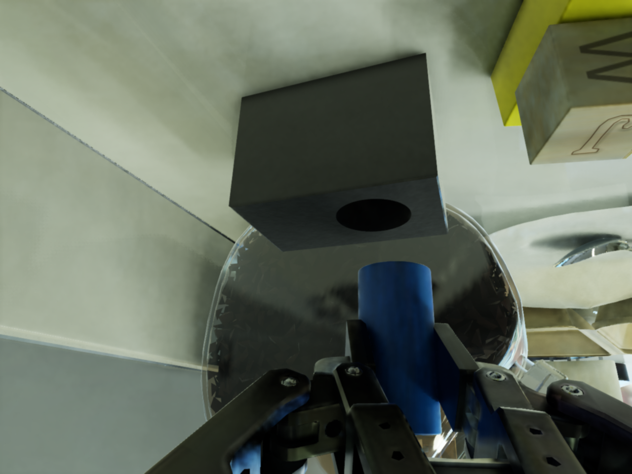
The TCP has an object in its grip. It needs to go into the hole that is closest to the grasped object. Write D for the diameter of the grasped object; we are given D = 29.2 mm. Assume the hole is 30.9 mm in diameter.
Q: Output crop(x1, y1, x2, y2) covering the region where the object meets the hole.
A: crop(270, 160, 550, 440)
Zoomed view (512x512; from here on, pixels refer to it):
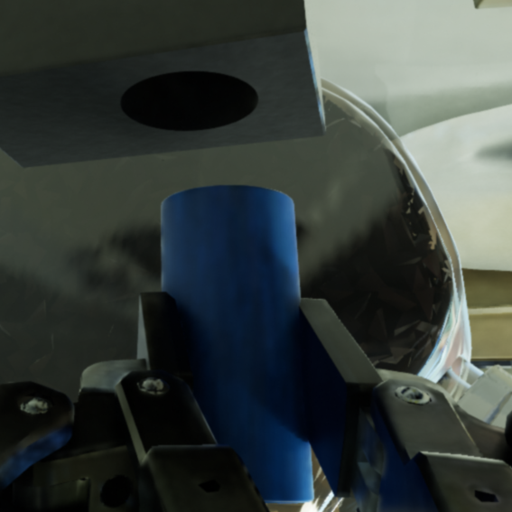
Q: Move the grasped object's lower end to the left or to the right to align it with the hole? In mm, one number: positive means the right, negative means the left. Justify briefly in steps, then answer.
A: Leading end at (226, 204), hole at (188, 103)
Gap along the axis ≈ 21.6 mm
Pushed straight in, it lands at (222, 116)
Its miss has a component of 33.1 px to the right
Scale that way ≈ 4.4 px/mm
Offset = 33.1 / 4.4 = 7.5 mm
Answer: -7.5
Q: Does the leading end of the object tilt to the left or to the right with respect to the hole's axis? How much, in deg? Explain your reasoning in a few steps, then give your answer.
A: Leading end at (226, 204)
30 mm back along its center line: (231, 342)
If it were straight, that would be at (232, 341)
The difference has a component of 1.4 px to the left
At about 4.88 px/mm, that's 1.4 / 4.88 = 0.3 mm
Its rear end leans asin(0.3 / 30) = 1° that way, so its leading end points to the right
Answer: Right, 1°
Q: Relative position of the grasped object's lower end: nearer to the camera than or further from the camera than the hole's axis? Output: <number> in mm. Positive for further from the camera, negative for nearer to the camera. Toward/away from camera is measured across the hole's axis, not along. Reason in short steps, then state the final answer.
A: Leading end at (226, 204), hole at (188, 103)
Gap along the axis ≈ 21.6 mm
Pushed straight in, it lands at (222, 116)
Its miss has a component of 14.3 px further from the camera
Scale that way ≈ 1.85 px/mm
Offset = 14.3 / 1.85 = 7.7 mm
Answer: 7.7
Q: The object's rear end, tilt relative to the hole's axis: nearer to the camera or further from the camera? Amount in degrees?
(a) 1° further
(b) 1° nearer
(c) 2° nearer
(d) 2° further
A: d
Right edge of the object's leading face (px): (293, 203)
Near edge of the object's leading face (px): (227, 183)
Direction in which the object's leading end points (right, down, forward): [0.03, -0.93, 0.36]
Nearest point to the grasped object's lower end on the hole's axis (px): (191, 193)
